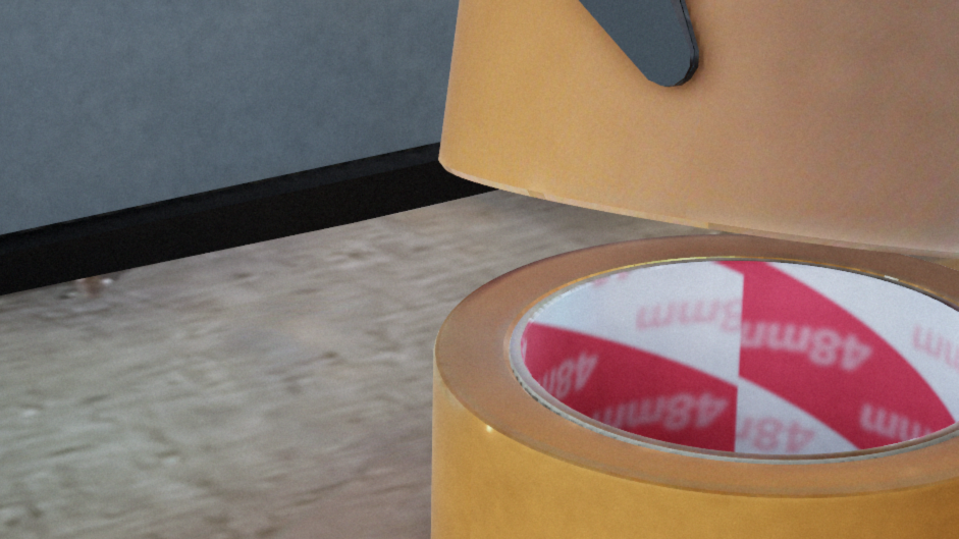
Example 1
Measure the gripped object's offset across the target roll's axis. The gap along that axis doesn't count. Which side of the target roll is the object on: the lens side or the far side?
the far side
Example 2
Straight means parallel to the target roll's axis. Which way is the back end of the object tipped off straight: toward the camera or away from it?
The back end is tipped away from the camera.
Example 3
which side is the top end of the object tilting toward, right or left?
right
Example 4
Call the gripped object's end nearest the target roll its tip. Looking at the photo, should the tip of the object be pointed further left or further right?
It should be pointed further right.
